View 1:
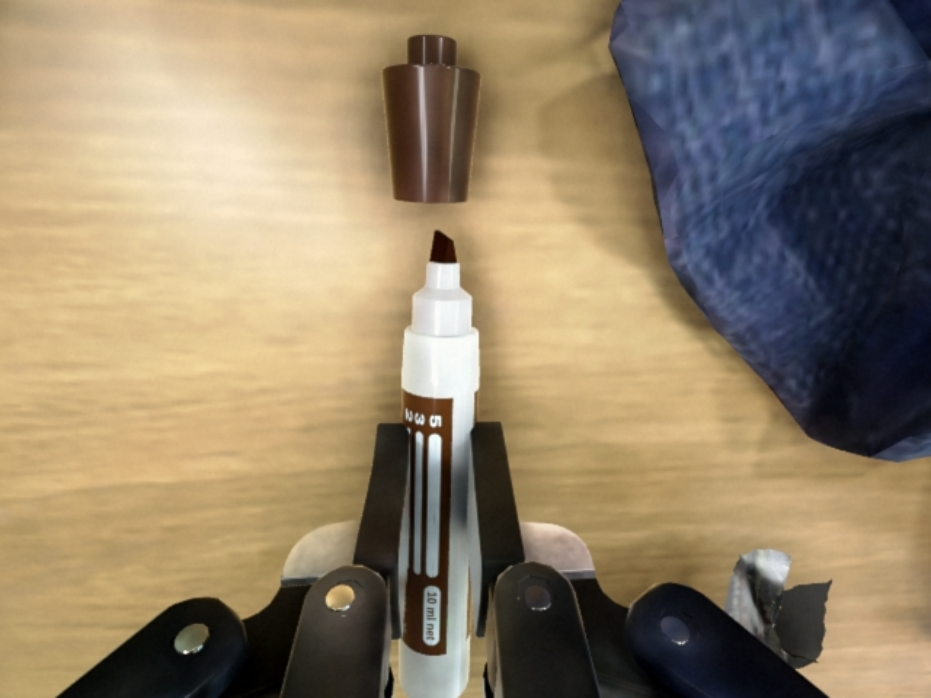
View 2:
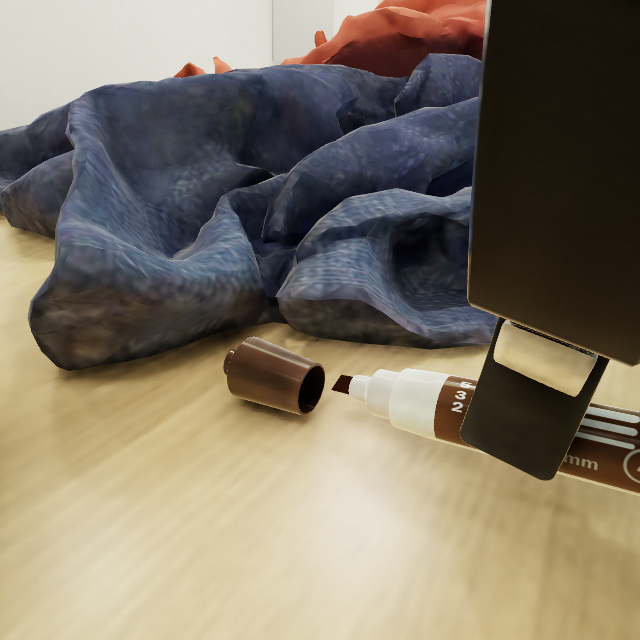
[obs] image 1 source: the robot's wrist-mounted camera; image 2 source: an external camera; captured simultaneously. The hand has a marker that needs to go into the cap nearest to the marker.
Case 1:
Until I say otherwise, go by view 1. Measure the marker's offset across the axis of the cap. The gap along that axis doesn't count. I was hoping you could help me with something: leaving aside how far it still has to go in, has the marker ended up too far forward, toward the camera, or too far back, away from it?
forward
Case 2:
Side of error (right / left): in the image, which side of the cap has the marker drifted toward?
Right
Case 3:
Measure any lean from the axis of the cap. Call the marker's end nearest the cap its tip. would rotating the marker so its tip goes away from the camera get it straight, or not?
no
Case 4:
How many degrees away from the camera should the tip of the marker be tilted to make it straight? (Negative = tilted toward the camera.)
-6°
